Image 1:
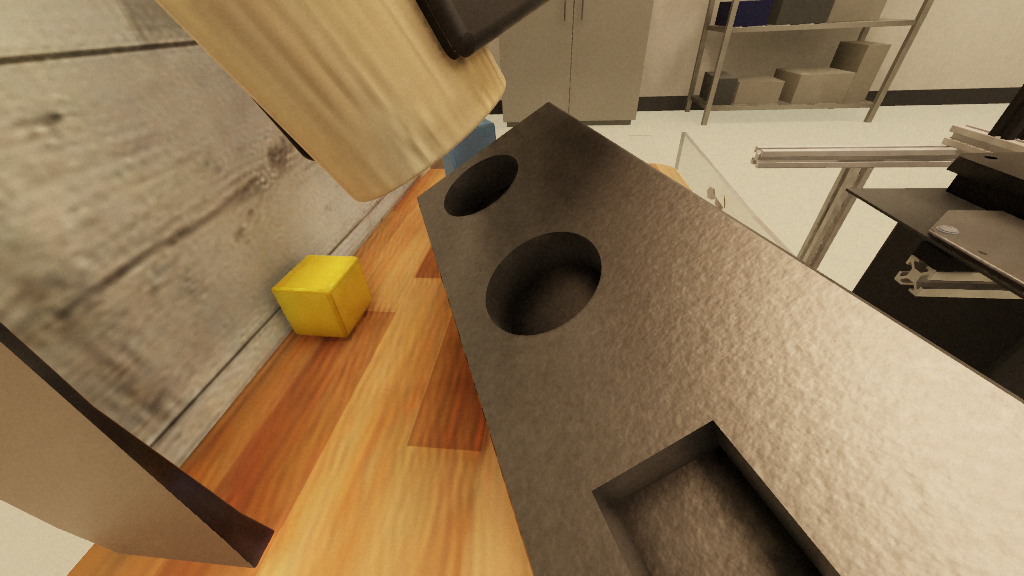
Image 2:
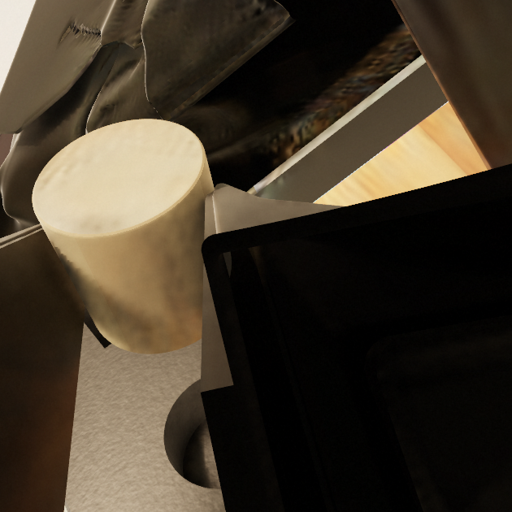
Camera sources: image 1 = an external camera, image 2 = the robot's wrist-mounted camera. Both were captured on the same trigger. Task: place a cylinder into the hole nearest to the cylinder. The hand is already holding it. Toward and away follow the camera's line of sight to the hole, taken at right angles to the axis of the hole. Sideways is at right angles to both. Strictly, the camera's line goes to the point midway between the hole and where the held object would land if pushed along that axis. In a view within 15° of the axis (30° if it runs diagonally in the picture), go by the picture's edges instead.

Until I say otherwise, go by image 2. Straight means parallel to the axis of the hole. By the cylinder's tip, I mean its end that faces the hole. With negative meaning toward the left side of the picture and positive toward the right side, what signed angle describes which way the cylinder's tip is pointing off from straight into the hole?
-3.0°

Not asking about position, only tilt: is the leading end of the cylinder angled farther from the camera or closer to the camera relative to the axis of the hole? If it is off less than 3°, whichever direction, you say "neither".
Farther

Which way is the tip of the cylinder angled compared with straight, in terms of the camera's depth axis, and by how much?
Away from the camera, 7.4°

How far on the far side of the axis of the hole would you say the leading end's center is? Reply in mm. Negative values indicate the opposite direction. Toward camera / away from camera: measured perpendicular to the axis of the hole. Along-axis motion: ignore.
2.8

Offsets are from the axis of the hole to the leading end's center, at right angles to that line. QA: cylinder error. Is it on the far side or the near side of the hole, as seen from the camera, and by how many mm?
Far side, 2.8 mm
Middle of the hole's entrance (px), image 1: (539, 279)
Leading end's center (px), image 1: (428, 139)
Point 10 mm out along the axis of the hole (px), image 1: (519, 251)
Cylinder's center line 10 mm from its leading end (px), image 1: (378, 74)
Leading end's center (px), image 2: (163, 290)
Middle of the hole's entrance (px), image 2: (224, 424)
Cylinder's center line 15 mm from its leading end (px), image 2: (141, 235)
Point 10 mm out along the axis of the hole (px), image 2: (211, 397)
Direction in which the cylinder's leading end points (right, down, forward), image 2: [0.24, 0.73, 0.64]
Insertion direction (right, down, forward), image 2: [0.33, 0.77, 0.54]
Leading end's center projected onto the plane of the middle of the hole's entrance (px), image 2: (222, 413)
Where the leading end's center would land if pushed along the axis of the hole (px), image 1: (539, 289)
